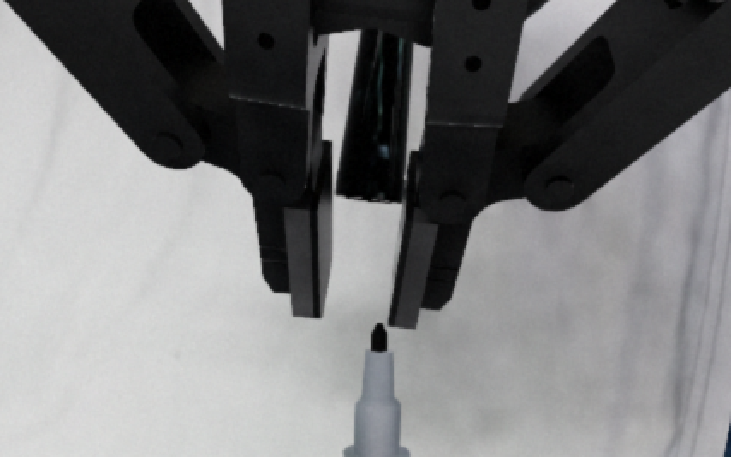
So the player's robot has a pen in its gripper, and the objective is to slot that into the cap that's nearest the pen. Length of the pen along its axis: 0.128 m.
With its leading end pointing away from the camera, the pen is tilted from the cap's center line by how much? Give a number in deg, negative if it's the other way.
1
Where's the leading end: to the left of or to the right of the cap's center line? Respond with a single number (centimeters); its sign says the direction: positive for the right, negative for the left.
0.60
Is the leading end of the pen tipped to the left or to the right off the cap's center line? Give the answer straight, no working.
left
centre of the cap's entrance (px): (368, 200)
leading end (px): (379, 323)
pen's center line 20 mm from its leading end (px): (377, 405)
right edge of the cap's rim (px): (392, 203)
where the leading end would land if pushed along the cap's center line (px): (393, 203)
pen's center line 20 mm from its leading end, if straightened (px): (370, 404)
